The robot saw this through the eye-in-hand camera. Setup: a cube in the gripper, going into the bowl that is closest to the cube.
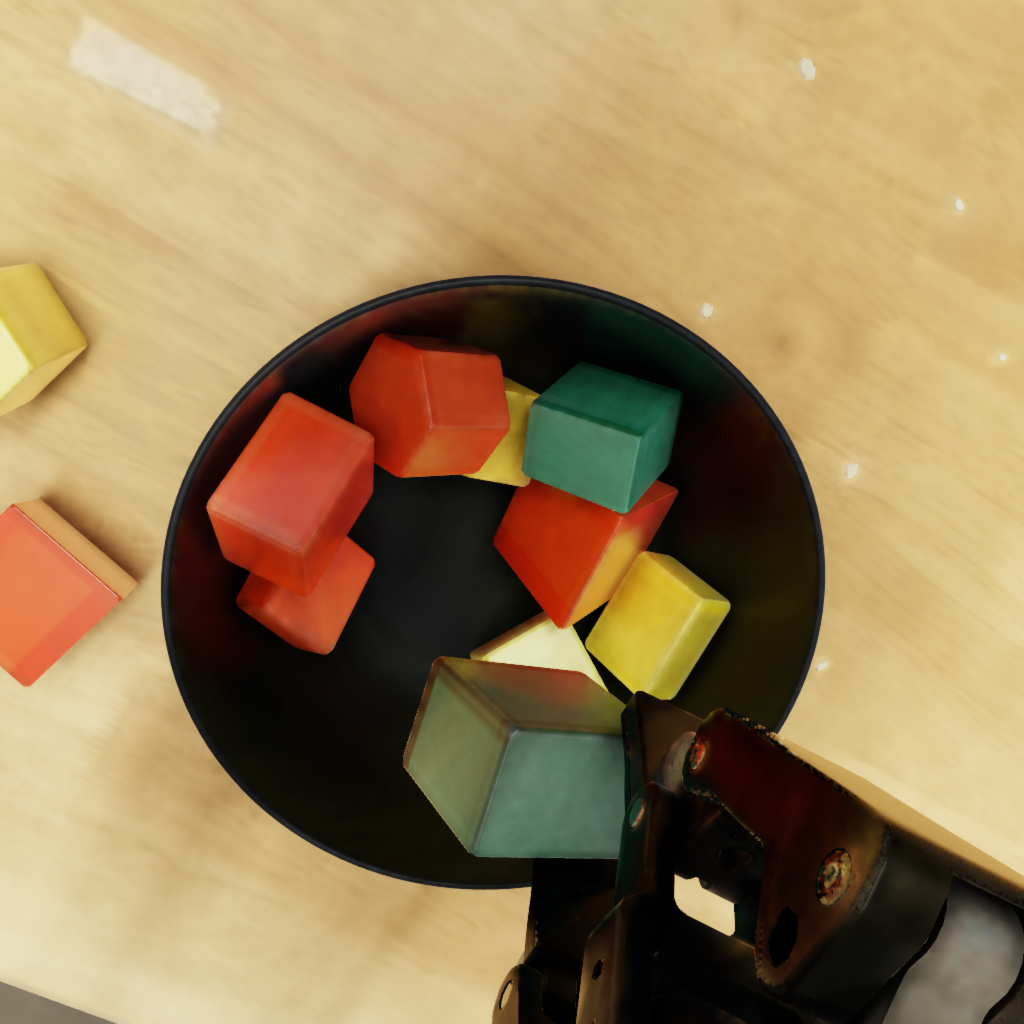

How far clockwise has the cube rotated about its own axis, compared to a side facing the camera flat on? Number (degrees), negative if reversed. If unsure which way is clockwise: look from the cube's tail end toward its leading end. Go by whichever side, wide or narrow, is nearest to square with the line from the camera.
-33

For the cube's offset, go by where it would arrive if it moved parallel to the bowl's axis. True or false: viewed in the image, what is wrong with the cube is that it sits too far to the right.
False

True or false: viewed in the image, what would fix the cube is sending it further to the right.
True

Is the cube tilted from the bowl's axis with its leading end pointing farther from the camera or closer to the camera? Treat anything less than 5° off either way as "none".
none

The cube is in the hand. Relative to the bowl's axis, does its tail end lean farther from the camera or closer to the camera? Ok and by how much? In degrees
Farther, 3°

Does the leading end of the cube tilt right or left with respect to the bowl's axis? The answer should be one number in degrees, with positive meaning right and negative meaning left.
-23

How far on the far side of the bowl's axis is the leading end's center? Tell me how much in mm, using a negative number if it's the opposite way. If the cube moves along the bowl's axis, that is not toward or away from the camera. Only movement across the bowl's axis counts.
11.0
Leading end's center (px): [494, 715]
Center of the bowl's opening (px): [501, 616]
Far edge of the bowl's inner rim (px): [534, 882]
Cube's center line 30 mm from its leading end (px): [558, 782]
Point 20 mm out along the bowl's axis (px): [506, 650]
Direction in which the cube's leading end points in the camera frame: [-0.46, -0.28, 0.84]
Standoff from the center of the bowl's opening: 29.9 mm
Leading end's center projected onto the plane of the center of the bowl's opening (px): [488, 656]
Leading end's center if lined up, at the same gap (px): [509, 670]
